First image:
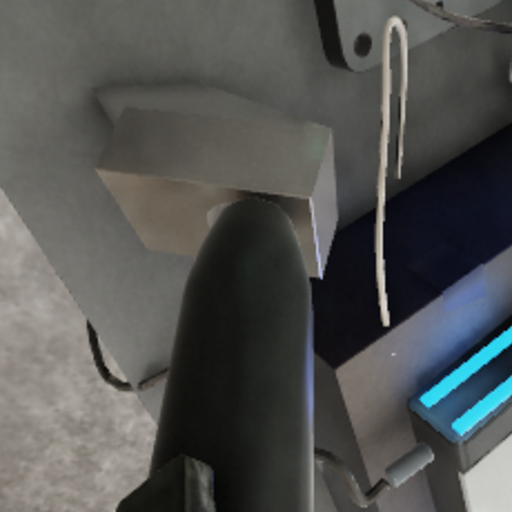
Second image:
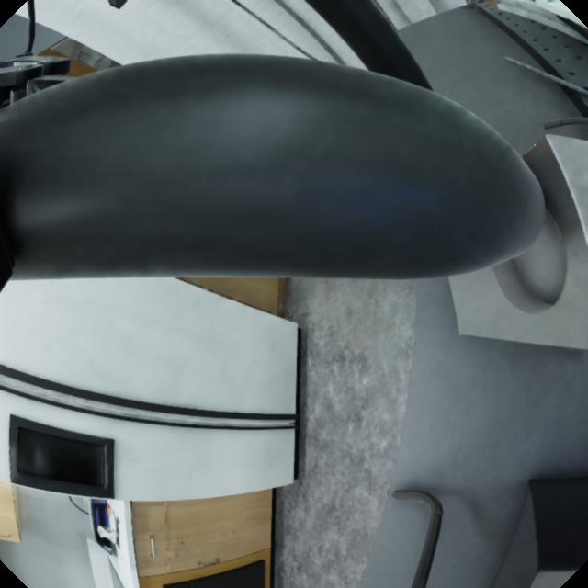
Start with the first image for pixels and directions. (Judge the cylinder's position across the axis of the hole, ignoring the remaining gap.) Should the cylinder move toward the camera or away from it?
away
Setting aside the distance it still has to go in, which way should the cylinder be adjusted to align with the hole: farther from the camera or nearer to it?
Farther
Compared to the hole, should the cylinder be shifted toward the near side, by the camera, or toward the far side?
Toward the far side, 13 mm.
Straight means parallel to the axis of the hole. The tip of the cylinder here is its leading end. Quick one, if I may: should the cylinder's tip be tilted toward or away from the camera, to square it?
Toward
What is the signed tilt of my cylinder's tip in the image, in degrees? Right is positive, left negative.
-10°
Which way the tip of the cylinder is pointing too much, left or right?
It points too much to the left.
